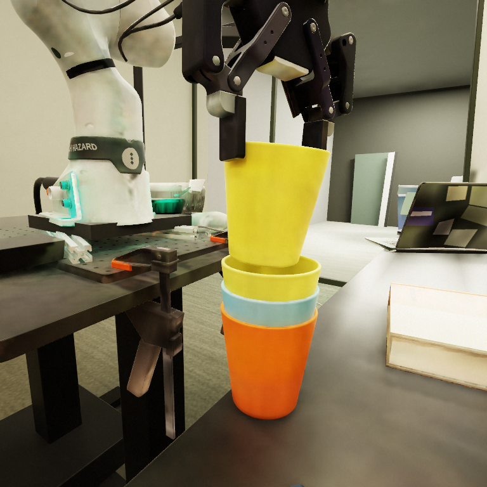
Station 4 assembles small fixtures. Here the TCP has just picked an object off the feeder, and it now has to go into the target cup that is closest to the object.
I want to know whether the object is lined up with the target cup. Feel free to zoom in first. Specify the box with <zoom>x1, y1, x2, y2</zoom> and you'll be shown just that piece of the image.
<zoom>180, 100, 410, 330</zoom>
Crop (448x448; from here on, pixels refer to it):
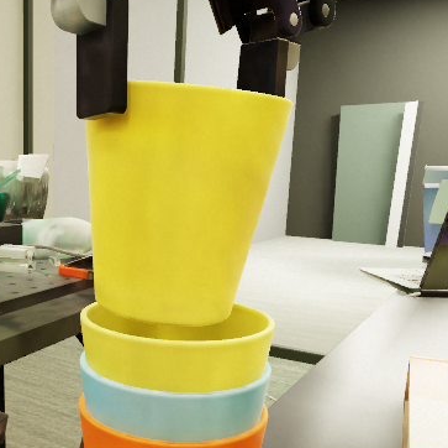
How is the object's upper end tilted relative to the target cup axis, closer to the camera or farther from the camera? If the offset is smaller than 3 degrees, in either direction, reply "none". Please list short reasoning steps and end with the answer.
If it were straight, the object would be seen about 77° from end-on
It's seen about 75° from end-on
Its upper end leans 77 - 75 = 2° closer to the camera, so its bottom points farther from the camera
Final answer: none
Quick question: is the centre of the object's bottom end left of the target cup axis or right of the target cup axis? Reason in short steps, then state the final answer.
Bottom at (162, 306), target cup at (176, 314)
Gap along the axis ≈ 3.0 mm
Pushed straight in, it lands at (161, 313)
Its miss has a component of 14.8 px left
Scale that way ≈ 2.44 px/mm
Offset = 14.8 / 2.44 = 6.1 mm
Final answer: left
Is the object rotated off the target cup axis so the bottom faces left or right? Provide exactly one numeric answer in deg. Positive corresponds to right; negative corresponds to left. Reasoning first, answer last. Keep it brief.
Bottom at (162, 306)
50 mm back along its center line: (176, 184)
If it were straight, that would be at (167, 183)
The difference has a component of 9.1 px right
At about 2.54 px/mm, that's 9.1 / 2.54 = 3.6 mm
Its upper end leans asin(3.6 / 50) = 4° that way, so its bottom points left
Final answer: -4
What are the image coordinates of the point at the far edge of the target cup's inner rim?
(176, 295)
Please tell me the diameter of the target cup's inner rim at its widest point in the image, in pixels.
182 px
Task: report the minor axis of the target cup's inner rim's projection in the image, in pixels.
44 px
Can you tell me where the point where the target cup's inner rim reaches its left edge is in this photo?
(86, 310)
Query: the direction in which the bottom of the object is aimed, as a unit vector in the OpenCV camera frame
[-0.10, 0.97, 0.23]
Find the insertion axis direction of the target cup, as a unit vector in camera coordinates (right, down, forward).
[-0.03, 0.98, 0.19]
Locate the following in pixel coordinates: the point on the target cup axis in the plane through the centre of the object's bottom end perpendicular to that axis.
(176, 307)
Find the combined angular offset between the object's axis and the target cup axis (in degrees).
5 degrees
